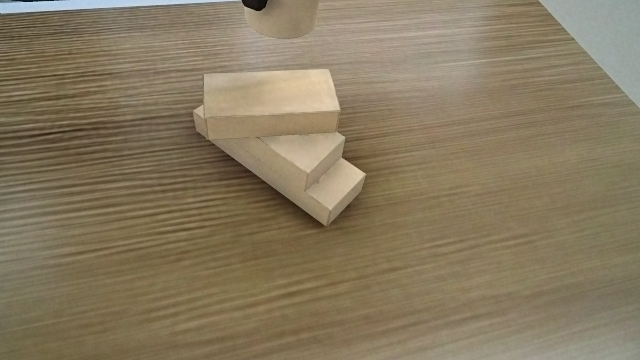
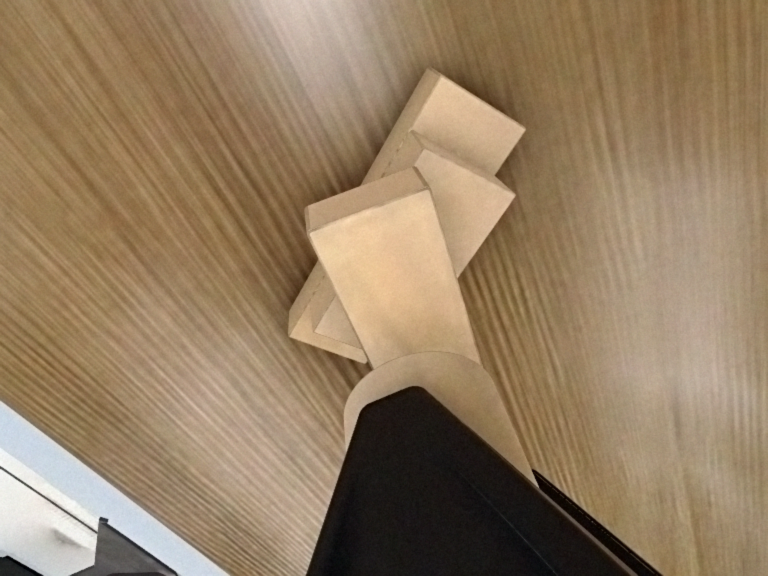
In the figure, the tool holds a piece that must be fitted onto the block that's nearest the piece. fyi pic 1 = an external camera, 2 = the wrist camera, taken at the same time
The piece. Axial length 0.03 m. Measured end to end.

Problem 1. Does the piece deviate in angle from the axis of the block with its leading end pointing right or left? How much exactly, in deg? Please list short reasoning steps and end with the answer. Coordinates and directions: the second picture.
Leading end at [420, 408]
10 mm back along its center line: [430, 450]
If it were straight, that would be at [432, 449]
The difference has a component of 2.2 px left
At about 5.7 px/mm, that's 2.2 / 5.7 = 0.4 mm
Its rear end leans asin(0.4 / 10) = 2° that way, so its leading end points right
Answer: right, 2°

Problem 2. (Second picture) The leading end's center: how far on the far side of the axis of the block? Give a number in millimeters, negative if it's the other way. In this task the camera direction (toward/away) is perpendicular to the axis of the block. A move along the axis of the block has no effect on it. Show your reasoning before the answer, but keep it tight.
The second picture: leading end at [420, 408], block at [406, 310]
The first picture: leading end at [281, 18], block at [271, 91]
Let g be the gap along the axis, d the offset away from the second picture's camera, and s the offset to the right in the second picture
s ≈ -3.8 mm
In the second picture it looks 18.5 mm out along the axis: 0.6 g + 0.8 d + 0.02 s = 18.5
In the first picture it looks 29.1 mm out along the axis: 0.74 g - 0.06 d - 0.67 s = 29.1
Solving: g = 35.6 mm, d = -3.5 mm
Answer: -3.5
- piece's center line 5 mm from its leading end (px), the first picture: [281, 6]
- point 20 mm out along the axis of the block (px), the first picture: [272, 55]
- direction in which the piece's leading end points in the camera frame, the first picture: [-0.10, 0.63, 0.77]
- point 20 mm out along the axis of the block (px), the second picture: [424, 362]
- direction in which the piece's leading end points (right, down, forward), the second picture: [-0.12, -0.54, 0.83]
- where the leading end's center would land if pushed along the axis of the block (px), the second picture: [389, 305]
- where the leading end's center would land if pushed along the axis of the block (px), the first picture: [278, 85]
